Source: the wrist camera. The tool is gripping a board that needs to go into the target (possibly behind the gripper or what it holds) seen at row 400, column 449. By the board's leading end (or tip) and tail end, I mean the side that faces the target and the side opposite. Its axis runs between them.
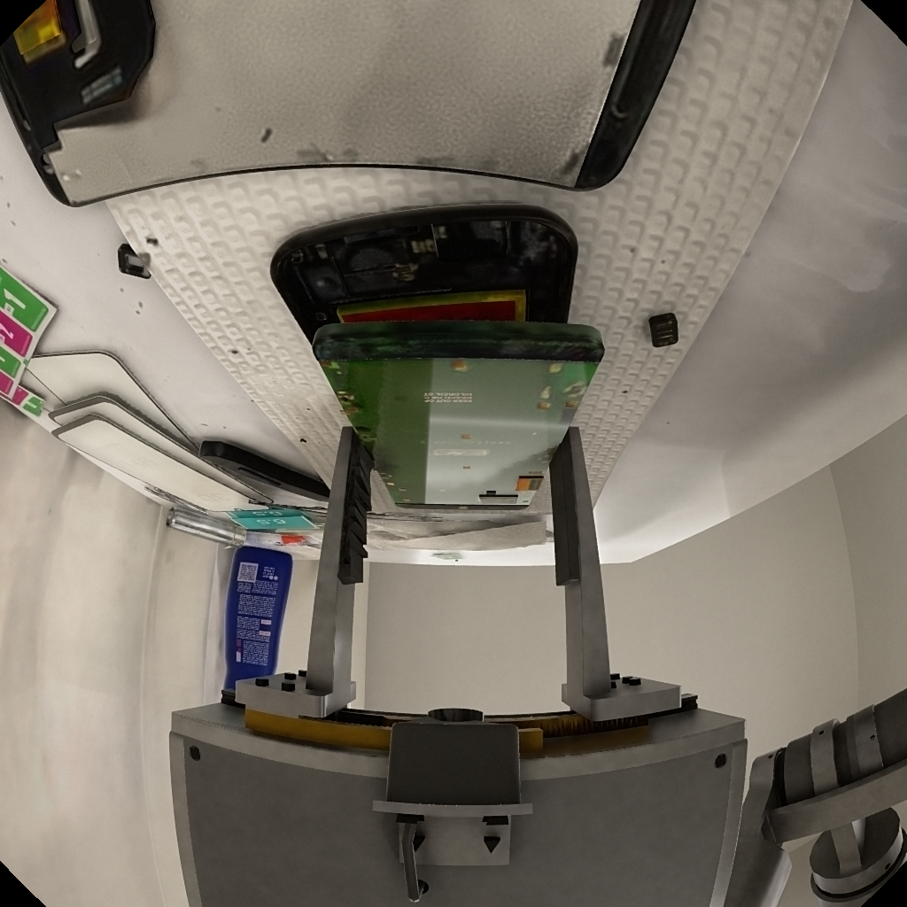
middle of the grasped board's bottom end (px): (460, 448)
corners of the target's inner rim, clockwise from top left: (258, 254), (577, 217), (538, 472), (398, 476)
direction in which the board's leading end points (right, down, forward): [0.02, -0.92, 0.38]
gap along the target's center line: 12.1 mm
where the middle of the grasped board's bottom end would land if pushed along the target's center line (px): (460, 417)
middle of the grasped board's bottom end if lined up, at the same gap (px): (449, 433)
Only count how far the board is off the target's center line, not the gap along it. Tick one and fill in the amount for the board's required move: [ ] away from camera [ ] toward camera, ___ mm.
Toward camera, 11.7 mm
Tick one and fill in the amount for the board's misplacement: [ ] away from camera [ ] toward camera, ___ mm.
Away from camera, 11.7 mm
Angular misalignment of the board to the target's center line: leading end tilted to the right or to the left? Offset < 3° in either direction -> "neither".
neither
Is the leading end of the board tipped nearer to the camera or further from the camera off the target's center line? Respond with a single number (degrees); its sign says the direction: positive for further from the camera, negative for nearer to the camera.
-1
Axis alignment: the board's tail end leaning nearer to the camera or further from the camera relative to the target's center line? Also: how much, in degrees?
further, 1°
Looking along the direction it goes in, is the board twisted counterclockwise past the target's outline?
No.
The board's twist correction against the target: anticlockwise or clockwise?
The twist correction is anticlockwise.
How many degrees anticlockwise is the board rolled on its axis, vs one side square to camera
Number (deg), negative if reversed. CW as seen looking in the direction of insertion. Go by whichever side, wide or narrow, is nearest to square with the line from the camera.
1
